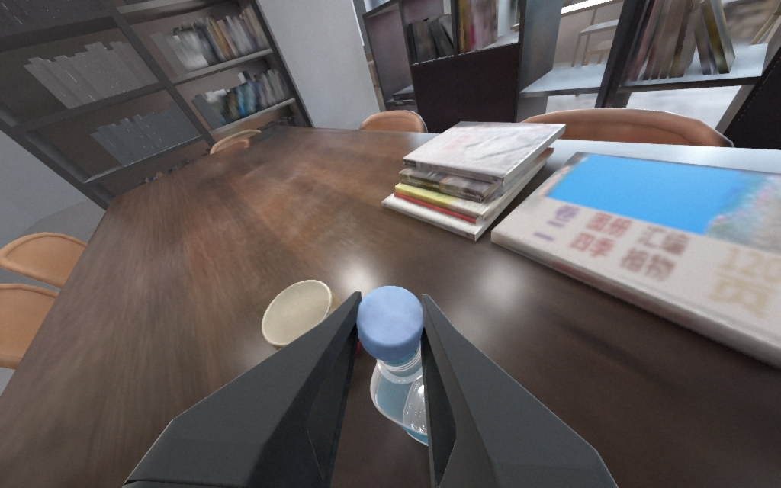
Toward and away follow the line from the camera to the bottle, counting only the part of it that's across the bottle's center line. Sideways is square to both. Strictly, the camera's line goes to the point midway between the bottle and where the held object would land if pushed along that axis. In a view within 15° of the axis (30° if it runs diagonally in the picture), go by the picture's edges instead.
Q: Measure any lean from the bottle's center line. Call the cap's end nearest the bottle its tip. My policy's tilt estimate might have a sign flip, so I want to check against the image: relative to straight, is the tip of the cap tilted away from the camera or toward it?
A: The tip is tilted away from the camera.

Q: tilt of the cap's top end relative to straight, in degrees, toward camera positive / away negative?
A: +9°

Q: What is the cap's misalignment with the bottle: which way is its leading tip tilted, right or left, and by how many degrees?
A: Left, 13 degrees

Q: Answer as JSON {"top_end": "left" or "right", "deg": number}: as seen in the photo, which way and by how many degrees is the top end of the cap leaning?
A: {"top_end": "right", "deg": 13}
